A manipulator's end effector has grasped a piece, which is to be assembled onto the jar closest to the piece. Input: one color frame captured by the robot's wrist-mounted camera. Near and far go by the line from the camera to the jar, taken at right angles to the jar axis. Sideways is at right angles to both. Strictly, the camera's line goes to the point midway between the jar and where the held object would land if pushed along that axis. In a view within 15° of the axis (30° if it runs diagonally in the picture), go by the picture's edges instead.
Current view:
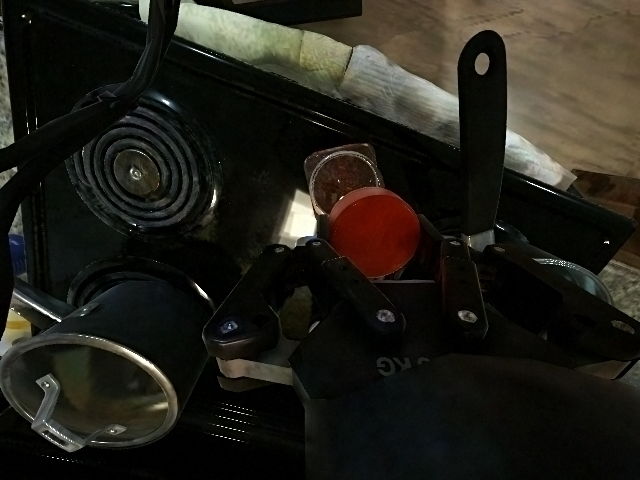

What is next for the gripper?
Tilt the piece's back end 5 degrees closer to the camera, pivoting on its leading end. Shift the piece 1 mm left and 26 mm closer to the camera. Then guide it straight on.
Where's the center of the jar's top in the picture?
(347,193)
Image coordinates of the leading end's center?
(367,227)
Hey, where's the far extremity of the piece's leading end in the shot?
(385,258)
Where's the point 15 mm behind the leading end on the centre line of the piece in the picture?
(373,236)
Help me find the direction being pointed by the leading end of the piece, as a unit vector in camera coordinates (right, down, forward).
[-0.04, -0.42, 0.91]
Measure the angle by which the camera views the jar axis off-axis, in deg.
12
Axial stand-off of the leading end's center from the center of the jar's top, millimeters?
Unclear when looking along the axis: roughly 0 to 17 mm. A side view would settle it.
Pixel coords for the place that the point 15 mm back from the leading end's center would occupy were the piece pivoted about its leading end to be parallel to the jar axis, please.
(372,234)
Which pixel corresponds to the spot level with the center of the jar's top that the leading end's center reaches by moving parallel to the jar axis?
(365,223)
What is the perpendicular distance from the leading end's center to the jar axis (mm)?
26
